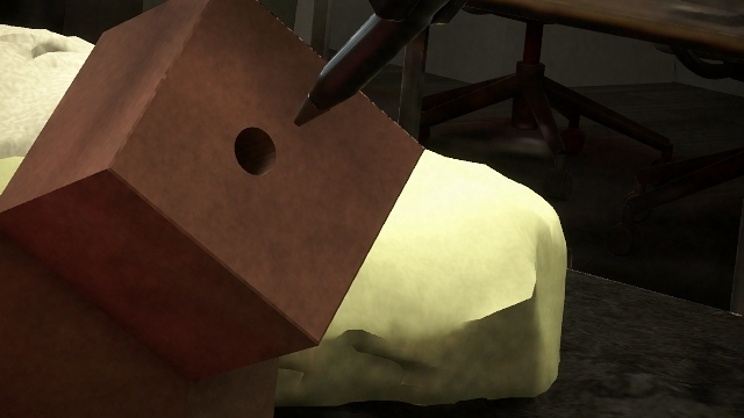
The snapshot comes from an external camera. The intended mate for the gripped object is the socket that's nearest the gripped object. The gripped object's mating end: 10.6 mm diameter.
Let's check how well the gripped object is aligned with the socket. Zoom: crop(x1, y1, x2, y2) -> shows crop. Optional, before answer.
crop(210, 0, 450, 240)
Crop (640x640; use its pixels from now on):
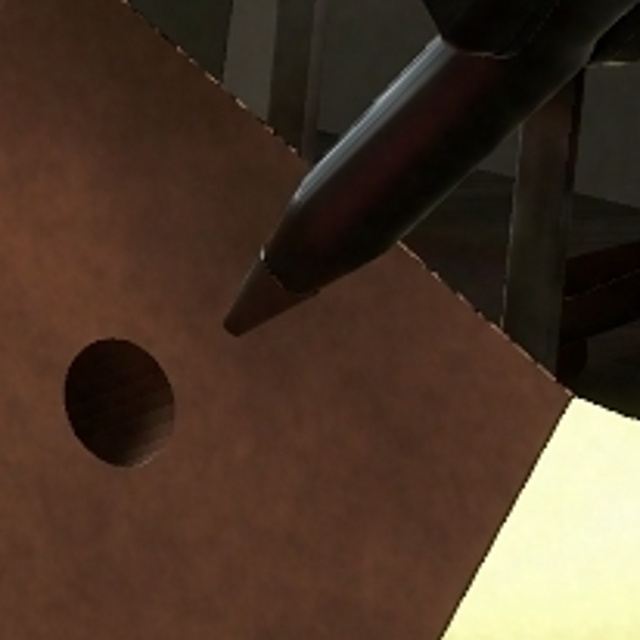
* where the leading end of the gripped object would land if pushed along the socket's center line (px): (145, 361)
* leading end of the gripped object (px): (232, 327)
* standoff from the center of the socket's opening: 14.5 mm
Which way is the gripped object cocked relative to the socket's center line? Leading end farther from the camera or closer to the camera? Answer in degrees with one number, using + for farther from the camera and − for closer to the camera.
-11.3
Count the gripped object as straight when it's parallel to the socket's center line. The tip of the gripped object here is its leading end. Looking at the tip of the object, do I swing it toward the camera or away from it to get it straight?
Away
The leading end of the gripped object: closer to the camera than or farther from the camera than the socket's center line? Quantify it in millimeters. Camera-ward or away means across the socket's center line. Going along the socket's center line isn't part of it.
farther, 4.3 mm
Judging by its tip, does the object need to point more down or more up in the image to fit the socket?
up
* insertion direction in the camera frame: [-0.57, 0.19, 0.80]
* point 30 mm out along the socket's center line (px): (303, 331)
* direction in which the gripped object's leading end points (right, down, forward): [-0.56, 0.52, 0.64]
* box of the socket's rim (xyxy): [63, 338, 175, 467]
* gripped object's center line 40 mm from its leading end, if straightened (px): (489, 225)
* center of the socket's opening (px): (119, 402)
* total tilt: 21.0°
